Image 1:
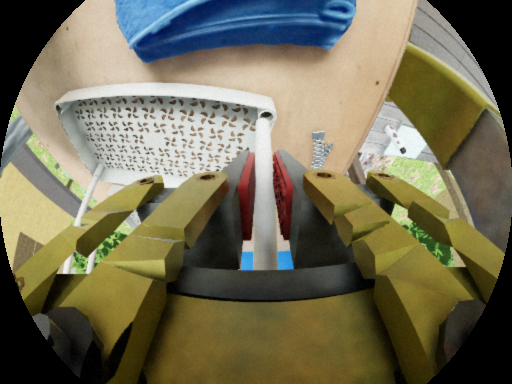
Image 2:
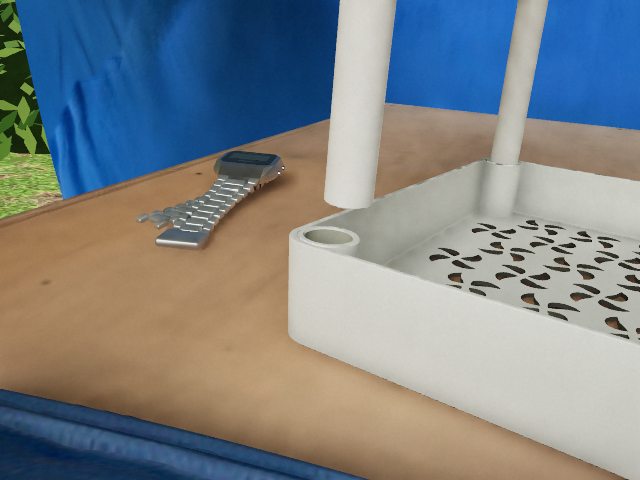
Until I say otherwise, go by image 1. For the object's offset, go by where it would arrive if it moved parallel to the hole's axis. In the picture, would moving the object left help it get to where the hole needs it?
No
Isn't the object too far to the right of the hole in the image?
No
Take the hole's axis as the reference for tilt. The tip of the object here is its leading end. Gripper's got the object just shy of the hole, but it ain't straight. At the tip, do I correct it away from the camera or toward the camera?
Toward
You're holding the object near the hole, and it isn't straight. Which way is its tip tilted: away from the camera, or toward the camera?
away
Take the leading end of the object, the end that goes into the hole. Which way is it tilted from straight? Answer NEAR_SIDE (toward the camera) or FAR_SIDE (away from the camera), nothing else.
FAR_SIDE
